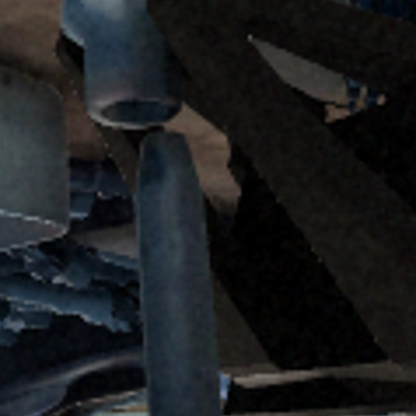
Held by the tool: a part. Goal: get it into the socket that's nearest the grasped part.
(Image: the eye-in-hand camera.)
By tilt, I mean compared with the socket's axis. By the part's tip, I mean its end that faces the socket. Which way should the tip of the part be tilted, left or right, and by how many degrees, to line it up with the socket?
Right, 2 degrees

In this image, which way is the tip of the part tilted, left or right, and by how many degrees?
Left, 2 degrees

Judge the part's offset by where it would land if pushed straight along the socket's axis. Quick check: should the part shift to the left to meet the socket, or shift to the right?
It should shift to the left.

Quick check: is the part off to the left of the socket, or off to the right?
It's off to the right.

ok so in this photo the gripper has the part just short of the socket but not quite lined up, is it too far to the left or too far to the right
too far to the right
